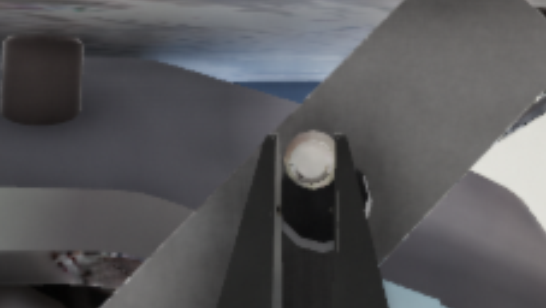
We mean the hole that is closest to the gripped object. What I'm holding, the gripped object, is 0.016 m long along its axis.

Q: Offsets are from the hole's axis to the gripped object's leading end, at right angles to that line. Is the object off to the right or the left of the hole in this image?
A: The left

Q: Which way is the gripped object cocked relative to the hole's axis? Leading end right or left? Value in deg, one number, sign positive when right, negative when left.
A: 0

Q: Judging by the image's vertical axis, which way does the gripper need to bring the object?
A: Down
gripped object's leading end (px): (313, 158)
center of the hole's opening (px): (322, 202)
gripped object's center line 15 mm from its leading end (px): (311, 162)
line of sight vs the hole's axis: 5°

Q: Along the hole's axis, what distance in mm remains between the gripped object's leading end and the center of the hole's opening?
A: Hard to tell when looking along the axis: roughly 1 to 13 mm. A look from the side would help.
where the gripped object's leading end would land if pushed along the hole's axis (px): (313, 158)
